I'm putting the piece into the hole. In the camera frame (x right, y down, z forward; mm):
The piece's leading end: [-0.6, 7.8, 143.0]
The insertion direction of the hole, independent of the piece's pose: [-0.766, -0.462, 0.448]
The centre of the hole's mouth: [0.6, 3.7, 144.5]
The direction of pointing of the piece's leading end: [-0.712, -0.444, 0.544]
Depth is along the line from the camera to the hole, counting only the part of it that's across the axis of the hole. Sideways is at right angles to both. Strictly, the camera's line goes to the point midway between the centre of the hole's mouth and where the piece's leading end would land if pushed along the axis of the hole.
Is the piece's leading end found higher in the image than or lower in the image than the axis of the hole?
Lower
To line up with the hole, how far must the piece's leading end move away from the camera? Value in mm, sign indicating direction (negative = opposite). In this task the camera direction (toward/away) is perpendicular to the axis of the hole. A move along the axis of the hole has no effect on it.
0.7
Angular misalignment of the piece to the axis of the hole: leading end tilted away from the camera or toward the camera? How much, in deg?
Away, 6°
